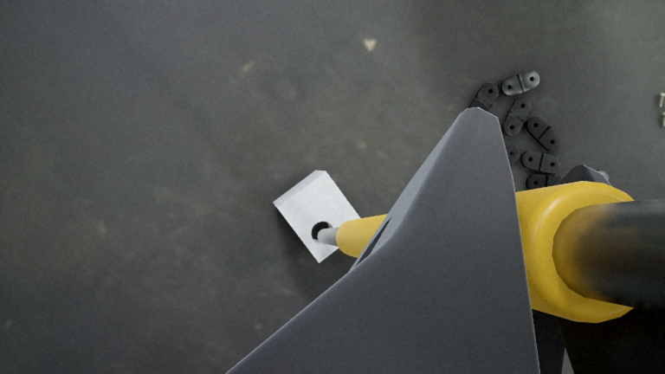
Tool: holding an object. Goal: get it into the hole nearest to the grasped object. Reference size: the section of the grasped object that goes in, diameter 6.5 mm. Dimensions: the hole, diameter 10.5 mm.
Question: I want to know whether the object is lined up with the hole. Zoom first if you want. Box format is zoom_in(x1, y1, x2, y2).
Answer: zoom_in(260, 190, 360, 290)
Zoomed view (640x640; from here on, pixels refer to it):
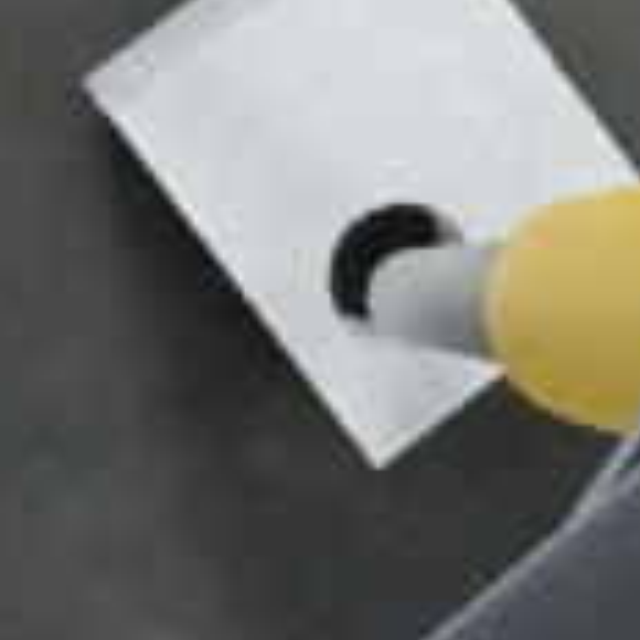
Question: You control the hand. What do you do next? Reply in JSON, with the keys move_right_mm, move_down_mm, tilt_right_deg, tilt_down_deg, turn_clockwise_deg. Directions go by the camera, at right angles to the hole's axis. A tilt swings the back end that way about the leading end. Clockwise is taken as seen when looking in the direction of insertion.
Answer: {"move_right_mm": 0.2, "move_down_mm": -0.5, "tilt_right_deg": 3, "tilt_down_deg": 7, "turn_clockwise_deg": 0}
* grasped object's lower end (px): (414, 297)
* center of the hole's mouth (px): (402, 276)
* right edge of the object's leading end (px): (461, 296)
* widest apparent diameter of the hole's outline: 151 px
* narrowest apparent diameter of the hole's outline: 145 px
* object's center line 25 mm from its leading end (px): (448, 299)
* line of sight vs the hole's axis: 10.0°
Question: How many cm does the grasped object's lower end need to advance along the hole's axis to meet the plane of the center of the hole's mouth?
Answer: Can't tell exactly when looking along the axis: roughly 0.3 to 3.1 cm. A look from the side would help.
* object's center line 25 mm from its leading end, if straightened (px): (467, 345)
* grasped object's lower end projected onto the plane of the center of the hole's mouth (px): (398, 283)
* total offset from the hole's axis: 0.1 cm
